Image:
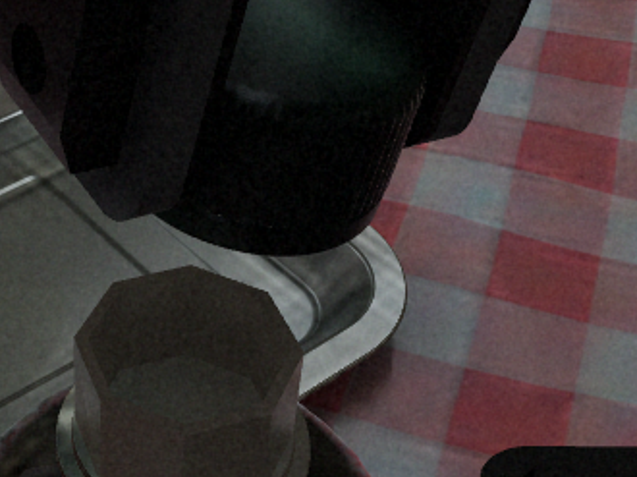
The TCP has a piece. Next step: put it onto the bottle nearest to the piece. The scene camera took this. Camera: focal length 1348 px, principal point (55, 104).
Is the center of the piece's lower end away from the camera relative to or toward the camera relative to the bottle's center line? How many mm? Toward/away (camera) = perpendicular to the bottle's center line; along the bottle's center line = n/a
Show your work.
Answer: Bottom at (242, 161), bottle at (187, 344)
Gap along the axis ≈ 16.6 mm
Pushed straight on, it lands at (232, 273)
Its miss has a component of 74.1 px away from the camera
Scale that way ≈ 6.51 px/mm
Offset = 74.1 / 6.51 = 11.4 mm
Answer: 11.4 mm away
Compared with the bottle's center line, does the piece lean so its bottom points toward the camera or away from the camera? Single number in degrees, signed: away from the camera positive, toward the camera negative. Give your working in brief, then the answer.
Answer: Bottom at (242, 161)
10 mm back along its center line: (265, 85)
If it were straight, that would be at (248, 85)
The difference has a component of 1.8 px away from the camera
At about 5.78 px/mm, that's 1.8 / 5.78 = 0.3 mm
Its rear end leans asin(0.3 / 10) = 2° that way, so its bottom points toward the camera
Answer: -2
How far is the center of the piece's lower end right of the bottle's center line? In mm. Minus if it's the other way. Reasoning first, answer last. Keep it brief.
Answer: Bottom at (242, 161), bottle at (187, 344)
Gap along the axis ≈ 16.6 mm
Pushed straight on, it lands at (232, 273)
Its miss has a component of 40.3 px right
Scale that way ≈ 9.13 px/mm
Offset = 40.3 / 9.13 = 4.4 mm
Answer: 4.4
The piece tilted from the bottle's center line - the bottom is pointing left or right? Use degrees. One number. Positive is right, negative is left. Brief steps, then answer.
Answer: Bottom at (242, 161)
10 mm back along its center line: (265, 85)
If it were straight, that would be at (248, 85)
The difference has a component of 17.0 px right
At about 9.93 px/mm, that's 17.0 / 9.93 = 1.7 mm
Its rear end leans asin(1.7 / 10) = 10° that way, so its bottom points left
Answer: -10
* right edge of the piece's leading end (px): (379, 190)
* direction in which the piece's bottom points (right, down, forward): [-0.15, 0.79, 0.59]
